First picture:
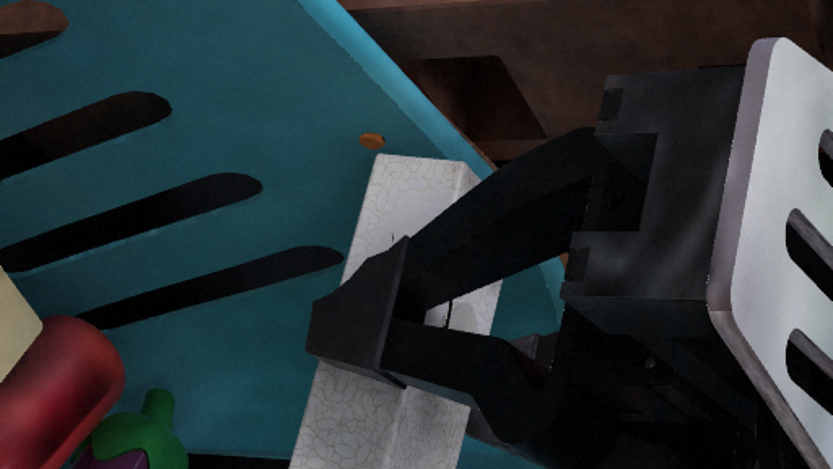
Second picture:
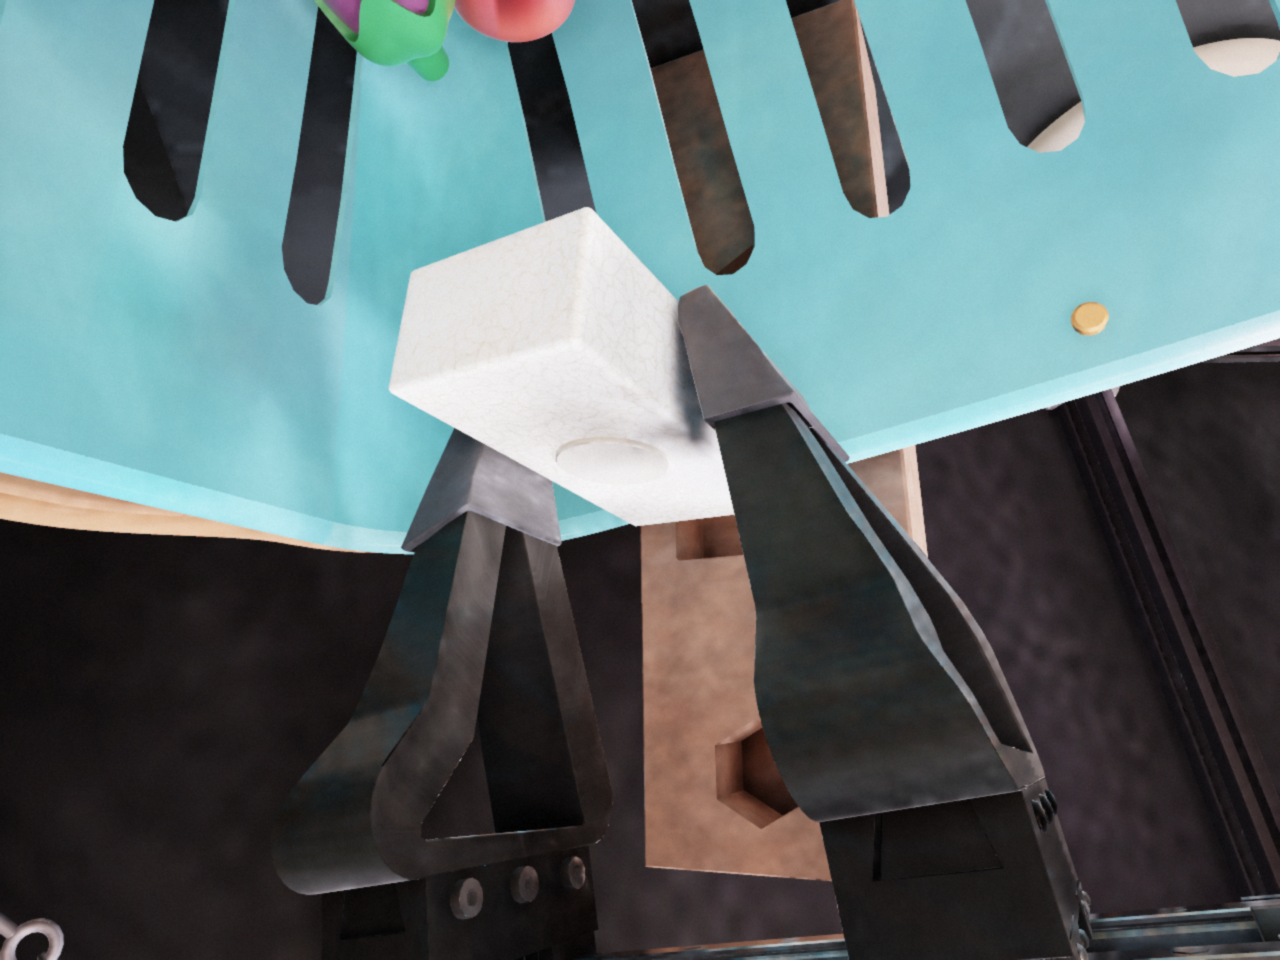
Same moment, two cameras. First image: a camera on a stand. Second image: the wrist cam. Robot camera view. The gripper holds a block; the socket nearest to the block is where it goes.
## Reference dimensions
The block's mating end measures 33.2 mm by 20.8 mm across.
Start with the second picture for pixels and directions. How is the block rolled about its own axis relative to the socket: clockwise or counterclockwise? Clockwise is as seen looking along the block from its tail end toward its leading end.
Clockwise
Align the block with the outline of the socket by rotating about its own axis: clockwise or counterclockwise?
Counterclockwise
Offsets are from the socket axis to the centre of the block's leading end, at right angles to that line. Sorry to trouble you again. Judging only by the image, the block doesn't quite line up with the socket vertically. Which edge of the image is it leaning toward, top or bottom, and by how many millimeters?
Top, 3.5 mm
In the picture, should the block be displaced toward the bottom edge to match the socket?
Yes
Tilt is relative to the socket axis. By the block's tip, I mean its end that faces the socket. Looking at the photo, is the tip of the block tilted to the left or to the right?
To the right.
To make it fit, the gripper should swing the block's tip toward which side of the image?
Left
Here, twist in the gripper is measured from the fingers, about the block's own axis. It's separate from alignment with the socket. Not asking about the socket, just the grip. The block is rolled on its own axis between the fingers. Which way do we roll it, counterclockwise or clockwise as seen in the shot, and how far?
Counterclockwise, 11.7°
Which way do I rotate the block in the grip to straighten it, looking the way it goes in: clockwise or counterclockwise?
counterclockwise
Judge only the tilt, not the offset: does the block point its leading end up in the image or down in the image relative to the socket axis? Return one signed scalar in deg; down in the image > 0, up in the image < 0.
+6.3
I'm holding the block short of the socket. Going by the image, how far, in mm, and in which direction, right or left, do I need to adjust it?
1.7 mm, right
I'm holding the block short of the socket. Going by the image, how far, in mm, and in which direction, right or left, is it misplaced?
1.7 mm, left
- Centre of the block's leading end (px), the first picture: x=449, y=187
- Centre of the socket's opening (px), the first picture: x=478, y=100
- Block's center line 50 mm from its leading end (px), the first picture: x=389, y=412
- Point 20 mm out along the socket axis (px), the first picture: x=461, y=181
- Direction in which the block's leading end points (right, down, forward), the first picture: [0.25, -0.93, 0.28]
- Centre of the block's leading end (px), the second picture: x=706, y=471
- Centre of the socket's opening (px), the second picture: x=744, y=507
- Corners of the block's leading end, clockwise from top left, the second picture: x=640, y=437, x=783, y=411, x=783, y=510, x=634, y=527
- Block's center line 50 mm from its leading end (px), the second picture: x=562, y=361
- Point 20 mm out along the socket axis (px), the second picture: x=715, y=487
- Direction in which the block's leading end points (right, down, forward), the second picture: [0.51, 0.33, 0.79]
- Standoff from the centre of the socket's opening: 20.4 mm
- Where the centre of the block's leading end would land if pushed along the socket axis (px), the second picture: x=737, y=493
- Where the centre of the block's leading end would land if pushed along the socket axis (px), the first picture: x=466, y=105
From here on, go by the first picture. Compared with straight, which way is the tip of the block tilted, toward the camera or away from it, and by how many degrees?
Toward the camera, 8.7°
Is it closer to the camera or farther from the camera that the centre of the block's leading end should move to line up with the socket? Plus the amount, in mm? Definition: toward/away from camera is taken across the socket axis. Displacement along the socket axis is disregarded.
Closer, 3.0 mm
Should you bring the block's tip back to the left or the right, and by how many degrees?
The left, 2.8°
